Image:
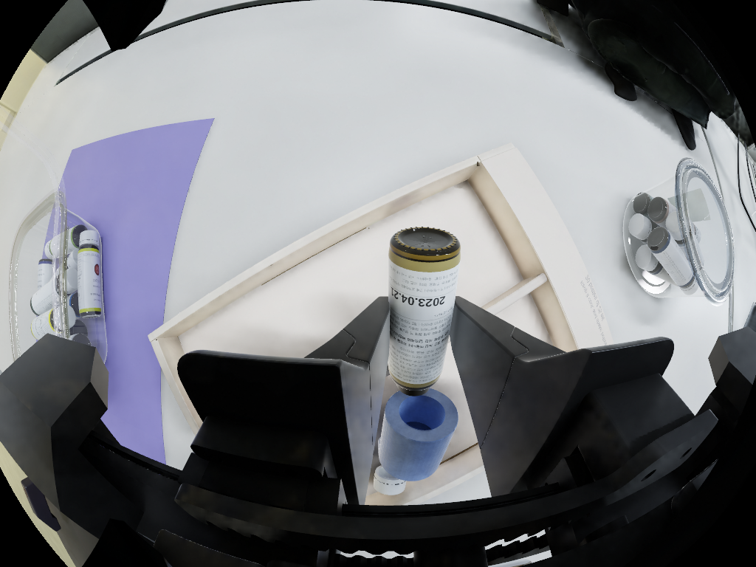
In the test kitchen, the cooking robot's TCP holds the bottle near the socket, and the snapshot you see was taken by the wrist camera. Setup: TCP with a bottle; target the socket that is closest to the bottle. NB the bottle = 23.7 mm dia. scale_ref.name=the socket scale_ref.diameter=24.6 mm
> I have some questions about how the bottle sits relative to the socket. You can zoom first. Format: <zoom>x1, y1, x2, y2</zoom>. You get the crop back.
<zoom>230, 140, 610, 520</zoom>
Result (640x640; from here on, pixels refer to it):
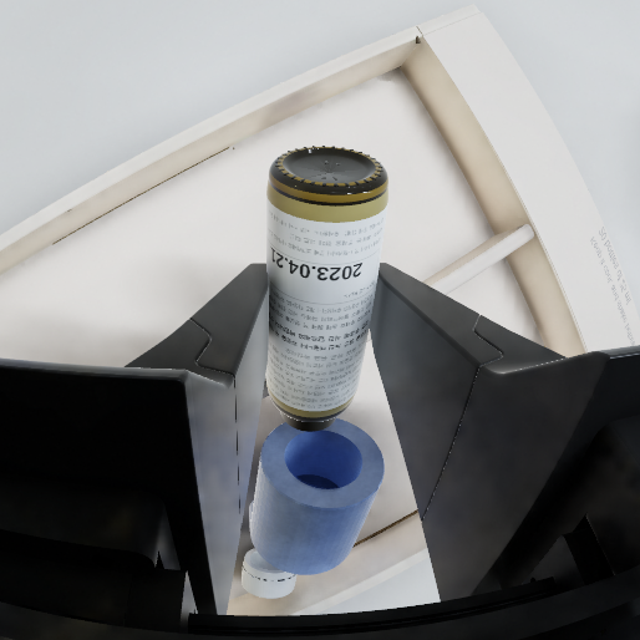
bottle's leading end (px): (309, 408)
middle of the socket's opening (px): (323, 458)
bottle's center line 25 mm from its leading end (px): (315, 341)
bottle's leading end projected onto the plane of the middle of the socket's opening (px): (297, 464)
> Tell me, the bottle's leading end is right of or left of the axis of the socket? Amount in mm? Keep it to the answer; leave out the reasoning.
7.5 mm left
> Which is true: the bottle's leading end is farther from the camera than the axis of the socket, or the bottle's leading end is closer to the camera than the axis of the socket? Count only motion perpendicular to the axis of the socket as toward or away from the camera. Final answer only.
closer
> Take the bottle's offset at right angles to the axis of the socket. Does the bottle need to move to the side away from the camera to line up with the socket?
Yes
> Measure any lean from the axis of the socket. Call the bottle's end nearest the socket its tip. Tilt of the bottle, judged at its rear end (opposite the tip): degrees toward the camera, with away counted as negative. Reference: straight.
8°
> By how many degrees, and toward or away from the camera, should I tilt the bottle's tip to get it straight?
8 degrees, toward the camera.
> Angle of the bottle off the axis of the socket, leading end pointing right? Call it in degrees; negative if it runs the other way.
3
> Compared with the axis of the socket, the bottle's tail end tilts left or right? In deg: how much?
3 degrees left
